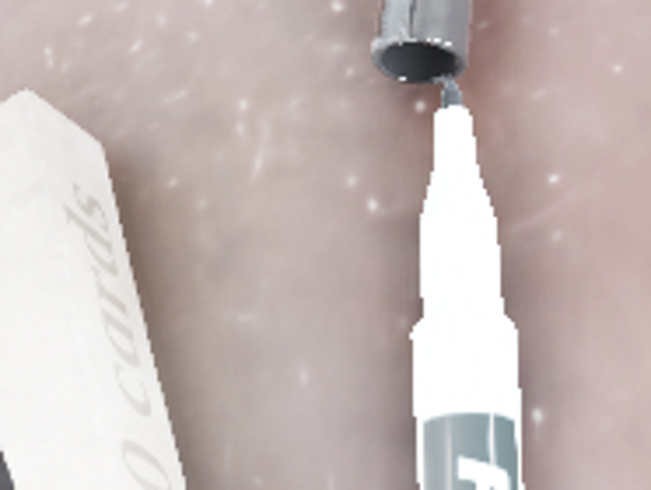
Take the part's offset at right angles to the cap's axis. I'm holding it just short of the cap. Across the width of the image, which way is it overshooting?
To the right.

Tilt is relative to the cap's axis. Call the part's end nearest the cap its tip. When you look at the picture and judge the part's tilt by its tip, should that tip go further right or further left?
The tip should go further right.

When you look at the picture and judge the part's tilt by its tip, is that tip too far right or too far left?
The tip is too far left.

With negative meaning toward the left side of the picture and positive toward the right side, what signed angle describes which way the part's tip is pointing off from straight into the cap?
-7°

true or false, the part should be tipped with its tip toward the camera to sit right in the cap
true
